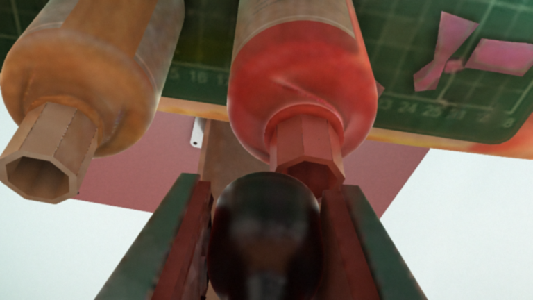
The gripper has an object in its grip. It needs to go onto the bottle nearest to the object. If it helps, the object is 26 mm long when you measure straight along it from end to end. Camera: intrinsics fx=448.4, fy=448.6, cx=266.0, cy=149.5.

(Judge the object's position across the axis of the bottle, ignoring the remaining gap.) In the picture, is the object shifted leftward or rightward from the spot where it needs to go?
It's shifted leftward.
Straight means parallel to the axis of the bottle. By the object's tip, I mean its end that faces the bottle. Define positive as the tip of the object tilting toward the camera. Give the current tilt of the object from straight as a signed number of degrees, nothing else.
-12.3
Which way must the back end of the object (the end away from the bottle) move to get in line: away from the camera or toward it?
Away from the camera
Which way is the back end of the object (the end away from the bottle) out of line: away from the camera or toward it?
Toward it
